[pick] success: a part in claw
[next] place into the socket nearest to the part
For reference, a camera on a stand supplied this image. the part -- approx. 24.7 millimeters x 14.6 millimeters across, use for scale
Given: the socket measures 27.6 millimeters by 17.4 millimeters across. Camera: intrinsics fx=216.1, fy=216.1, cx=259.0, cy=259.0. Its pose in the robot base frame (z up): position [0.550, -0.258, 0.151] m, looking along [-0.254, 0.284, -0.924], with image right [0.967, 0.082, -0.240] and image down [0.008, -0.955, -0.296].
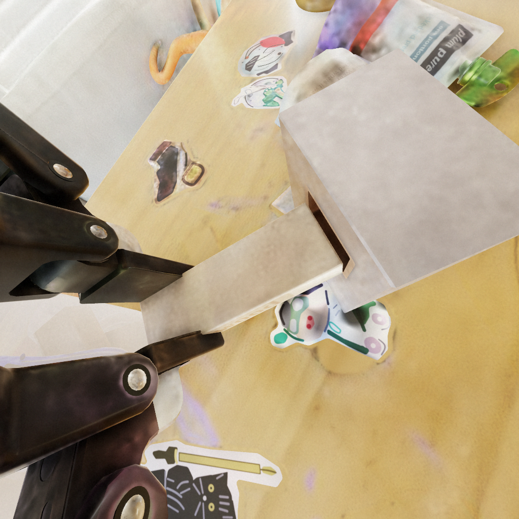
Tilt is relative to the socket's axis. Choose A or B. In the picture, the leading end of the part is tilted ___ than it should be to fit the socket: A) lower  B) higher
B

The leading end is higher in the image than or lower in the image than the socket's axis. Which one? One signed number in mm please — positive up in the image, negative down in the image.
-1.4

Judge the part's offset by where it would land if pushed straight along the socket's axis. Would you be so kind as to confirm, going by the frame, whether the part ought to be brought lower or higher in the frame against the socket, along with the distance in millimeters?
Higher, 1.4 mm

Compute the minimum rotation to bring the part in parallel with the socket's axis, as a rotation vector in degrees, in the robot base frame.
[-3, 6, 0]

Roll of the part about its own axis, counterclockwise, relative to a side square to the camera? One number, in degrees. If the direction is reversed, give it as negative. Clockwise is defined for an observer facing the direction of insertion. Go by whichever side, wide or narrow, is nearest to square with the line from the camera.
+18

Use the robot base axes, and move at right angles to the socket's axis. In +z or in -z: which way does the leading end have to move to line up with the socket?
-z

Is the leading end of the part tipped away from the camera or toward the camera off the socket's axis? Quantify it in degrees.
Toward, 6°

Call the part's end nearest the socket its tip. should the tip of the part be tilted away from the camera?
yes

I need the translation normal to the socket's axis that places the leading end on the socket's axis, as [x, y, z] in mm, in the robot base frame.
[-0.9, 1.8, -1.4]

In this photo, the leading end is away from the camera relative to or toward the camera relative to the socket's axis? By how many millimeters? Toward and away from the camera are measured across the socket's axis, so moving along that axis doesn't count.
Toward, 2.0 mm

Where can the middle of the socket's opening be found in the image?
(326, 232)

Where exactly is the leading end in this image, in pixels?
(324, 238)

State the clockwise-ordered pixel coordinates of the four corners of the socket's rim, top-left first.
(307, 189), (350, 258), (343, 272), (309, 214)

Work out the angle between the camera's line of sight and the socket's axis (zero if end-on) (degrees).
77°

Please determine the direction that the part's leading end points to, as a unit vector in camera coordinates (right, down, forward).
[0.86, -0.47, -0.20]

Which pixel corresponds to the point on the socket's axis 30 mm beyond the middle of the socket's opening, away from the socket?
(250, 268)

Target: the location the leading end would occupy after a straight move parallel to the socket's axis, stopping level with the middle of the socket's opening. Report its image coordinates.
(329, 236)

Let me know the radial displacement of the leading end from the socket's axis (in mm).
2.5 mm
